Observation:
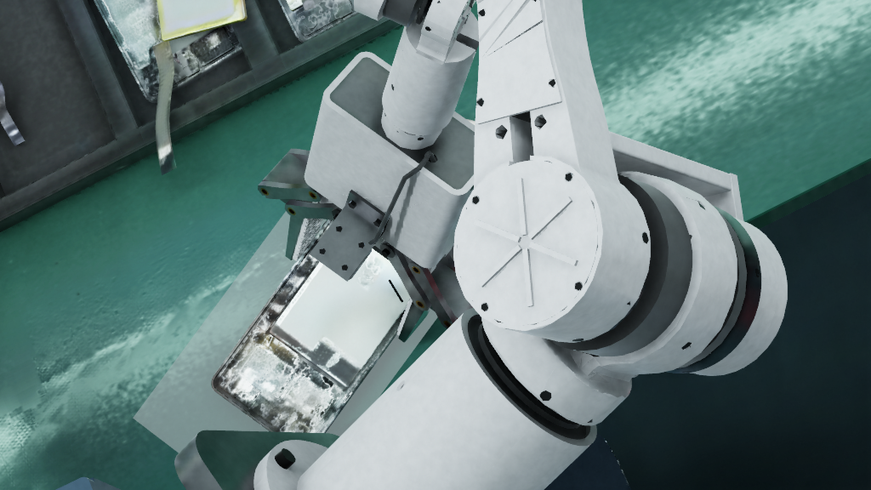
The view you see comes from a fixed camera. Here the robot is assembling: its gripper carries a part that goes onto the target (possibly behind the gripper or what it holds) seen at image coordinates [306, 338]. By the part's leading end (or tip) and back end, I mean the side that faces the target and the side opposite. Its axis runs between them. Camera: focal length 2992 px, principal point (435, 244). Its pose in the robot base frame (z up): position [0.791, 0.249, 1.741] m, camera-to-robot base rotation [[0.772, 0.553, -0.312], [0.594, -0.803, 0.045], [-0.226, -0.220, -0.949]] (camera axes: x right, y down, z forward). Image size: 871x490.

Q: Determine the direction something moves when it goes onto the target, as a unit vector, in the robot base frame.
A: [0.00, 0.00, -1.00]
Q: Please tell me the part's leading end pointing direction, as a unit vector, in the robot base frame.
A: [-0.17, -0.02, -0.99]
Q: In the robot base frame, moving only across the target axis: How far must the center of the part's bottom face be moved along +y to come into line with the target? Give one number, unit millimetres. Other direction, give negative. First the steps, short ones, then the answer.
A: Move right ≈ -19.2 mm, along [0.79, 0.61, 0.00]
Move toward the bottom of the picture ≈ 8.7 mm, along [0.61, -0.79, 0.00]
y: -19.2 × 0.61 + 8.7 × -0.79 = -18.6 mm
So: -18.6
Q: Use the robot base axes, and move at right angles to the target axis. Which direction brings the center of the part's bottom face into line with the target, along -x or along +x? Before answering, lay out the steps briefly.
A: Move right ≈ -19.2 mm, along [0.79, 0.61, 0.00]
Move toward the bottom of the picture ≈ 8.7 mm, along [0.61, -0.79, 0.00]
x: -19.2 × 0.79 + 8.7 × 0.61 = -9.9 mm
So: -x
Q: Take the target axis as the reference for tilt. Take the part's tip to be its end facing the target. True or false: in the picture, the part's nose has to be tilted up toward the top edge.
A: False
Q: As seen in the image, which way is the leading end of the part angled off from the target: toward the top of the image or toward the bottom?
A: top
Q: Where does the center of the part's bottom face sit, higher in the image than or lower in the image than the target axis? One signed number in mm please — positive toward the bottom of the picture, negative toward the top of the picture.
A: -8.7
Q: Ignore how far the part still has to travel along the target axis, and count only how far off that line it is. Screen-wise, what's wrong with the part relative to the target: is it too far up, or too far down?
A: It's too far up on the screen.
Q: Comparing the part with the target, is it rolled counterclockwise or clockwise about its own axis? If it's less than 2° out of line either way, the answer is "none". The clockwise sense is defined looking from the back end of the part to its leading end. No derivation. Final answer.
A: none
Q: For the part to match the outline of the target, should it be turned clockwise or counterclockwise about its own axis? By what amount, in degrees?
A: Clockwise, 1°
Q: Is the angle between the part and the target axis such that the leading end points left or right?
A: Left
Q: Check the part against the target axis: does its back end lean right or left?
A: Right
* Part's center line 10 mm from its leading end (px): (330, 317)
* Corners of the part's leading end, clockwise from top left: (362, 174), (461, 244), (301, 466), (202, 394)
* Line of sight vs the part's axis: 9°
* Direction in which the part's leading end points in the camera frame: [0.08, 0.14, 0.99]
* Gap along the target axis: 10.2 mm
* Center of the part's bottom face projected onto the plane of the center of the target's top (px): (336, 322)
